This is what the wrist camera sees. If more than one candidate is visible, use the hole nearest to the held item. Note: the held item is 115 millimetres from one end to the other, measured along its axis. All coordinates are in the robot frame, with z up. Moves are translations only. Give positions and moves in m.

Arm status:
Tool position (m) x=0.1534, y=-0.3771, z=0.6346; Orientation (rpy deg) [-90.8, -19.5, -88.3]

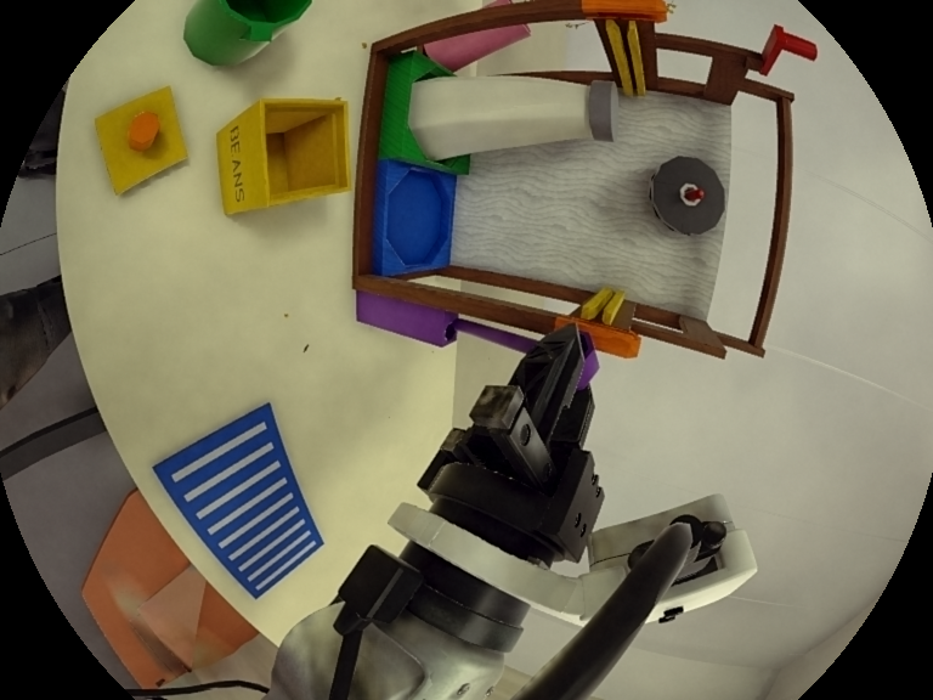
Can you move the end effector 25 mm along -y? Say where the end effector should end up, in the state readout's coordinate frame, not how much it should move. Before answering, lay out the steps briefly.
Now at x=0.1534, y=-0.3771, z=0.6346
Move by x=0.0000, y=-0.0250, z=0.0000
x: 0.1534 + 0.0000 = 0.1534
y: -0.3771 - 0.0250 = -0.4021
z: 0.6346 + 0.0000 = 0.6346
Final answer: x=0.1534, y=-0.4021, z=0.6346
